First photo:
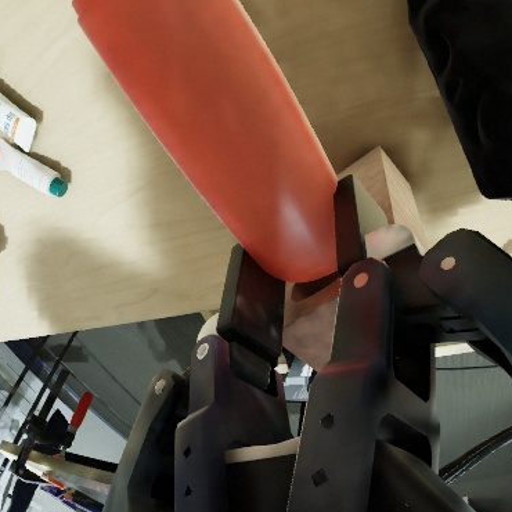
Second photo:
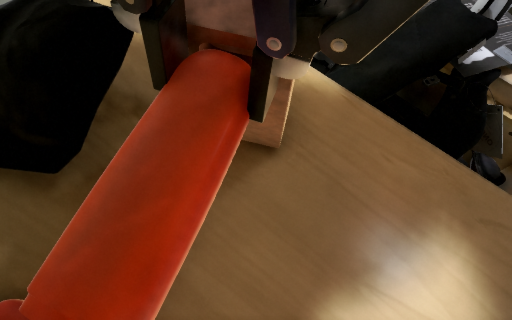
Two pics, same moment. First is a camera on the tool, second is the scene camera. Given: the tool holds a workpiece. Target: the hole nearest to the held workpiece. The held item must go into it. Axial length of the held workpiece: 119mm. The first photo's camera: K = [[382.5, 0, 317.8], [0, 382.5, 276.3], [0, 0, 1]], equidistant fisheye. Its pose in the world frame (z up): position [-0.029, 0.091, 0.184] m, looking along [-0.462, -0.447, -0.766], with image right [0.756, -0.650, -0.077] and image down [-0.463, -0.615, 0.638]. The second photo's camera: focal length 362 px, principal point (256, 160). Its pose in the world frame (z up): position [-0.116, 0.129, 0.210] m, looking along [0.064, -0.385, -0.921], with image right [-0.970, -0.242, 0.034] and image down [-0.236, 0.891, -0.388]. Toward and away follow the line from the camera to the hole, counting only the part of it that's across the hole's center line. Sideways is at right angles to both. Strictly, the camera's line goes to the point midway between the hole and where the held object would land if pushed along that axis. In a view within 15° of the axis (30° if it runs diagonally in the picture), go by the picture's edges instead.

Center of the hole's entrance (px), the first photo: (327, 270)
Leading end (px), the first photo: (325, 270)
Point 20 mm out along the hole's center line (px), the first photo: (289, 232)
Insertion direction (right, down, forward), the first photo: [0.65, 0.61, 0.45]
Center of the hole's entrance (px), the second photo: (237, 60)
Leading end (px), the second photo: (232, 59)
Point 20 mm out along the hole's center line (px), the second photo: (224, 97)
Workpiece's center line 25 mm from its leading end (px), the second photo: (205, 105)
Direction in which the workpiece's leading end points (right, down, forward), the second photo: [0.42, -0.85, 0.30]
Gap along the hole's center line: 2.4 mm
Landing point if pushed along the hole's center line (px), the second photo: (233, 54)
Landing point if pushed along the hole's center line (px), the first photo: (330, 274)

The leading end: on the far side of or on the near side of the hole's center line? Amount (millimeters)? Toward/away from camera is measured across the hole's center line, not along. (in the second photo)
3.1 mm to the near side

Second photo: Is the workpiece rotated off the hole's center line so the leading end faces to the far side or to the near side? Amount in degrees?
6.3° to the near side

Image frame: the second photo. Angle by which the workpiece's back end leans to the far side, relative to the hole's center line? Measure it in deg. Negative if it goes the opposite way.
6.3

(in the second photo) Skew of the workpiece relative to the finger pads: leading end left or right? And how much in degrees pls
5.6° right

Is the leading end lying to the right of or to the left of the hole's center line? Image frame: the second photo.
Left

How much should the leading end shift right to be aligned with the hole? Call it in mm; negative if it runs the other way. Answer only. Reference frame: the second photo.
2.1
